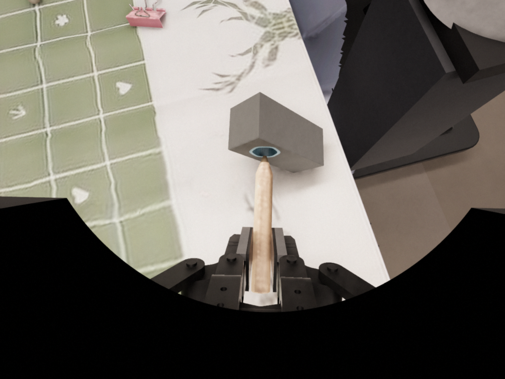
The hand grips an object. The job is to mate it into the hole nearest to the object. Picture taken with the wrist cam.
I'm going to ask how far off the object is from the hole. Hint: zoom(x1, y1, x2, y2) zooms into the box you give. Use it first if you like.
zoom(220, 140, 320, 240)
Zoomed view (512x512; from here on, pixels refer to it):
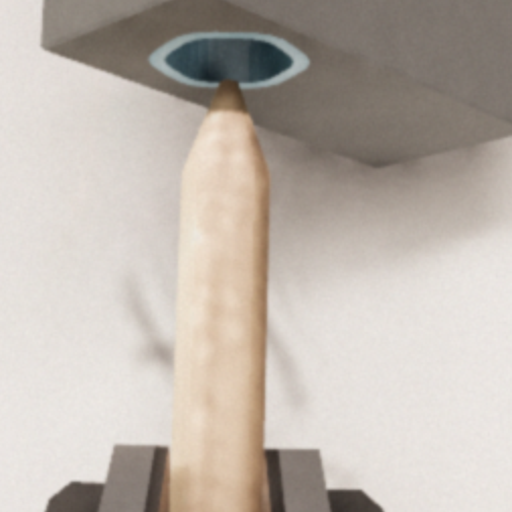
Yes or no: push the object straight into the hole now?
No. Shift the object 2.8 mm nearer to the camera. Then guide it straight in.
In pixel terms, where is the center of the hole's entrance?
(228, 61)
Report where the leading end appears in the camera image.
(229, 82)
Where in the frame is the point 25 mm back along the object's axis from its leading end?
(223, 260)
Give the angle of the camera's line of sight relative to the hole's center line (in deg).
69
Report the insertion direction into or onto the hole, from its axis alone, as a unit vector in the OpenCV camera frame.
[0.03, -0.97, 0.23]
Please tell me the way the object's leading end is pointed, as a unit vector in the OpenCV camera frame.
[0.04, -0.97, 0.23]
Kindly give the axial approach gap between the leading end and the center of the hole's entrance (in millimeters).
2.0
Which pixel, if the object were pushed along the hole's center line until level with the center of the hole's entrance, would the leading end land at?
(229, 69)
